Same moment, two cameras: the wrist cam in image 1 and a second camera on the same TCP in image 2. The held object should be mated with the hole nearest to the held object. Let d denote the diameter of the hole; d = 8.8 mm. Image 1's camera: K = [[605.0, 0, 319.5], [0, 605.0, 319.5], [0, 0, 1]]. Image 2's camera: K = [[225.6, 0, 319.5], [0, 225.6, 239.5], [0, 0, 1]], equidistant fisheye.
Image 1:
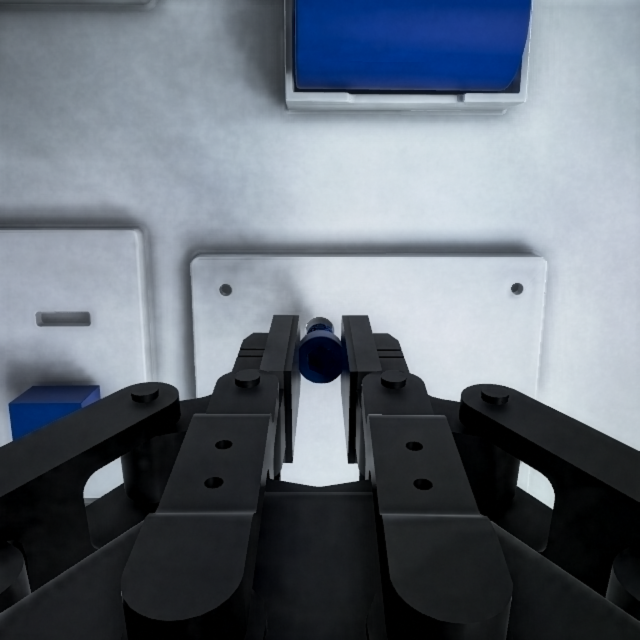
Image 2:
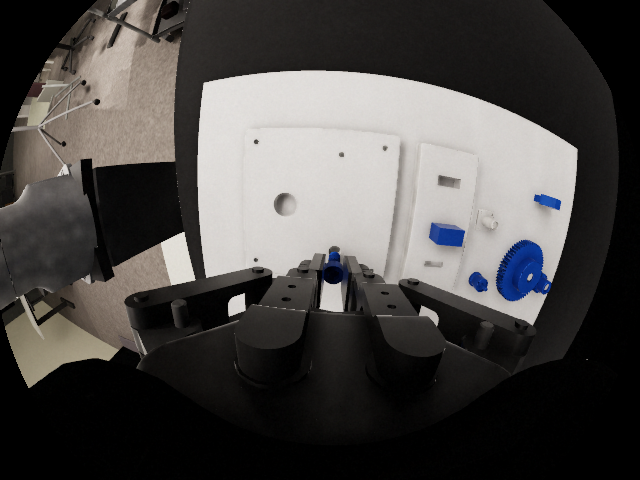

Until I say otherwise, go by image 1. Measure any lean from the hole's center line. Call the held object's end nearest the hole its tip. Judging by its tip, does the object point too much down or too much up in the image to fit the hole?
down

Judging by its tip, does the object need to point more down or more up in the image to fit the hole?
up

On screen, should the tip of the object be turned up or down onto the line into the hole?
up
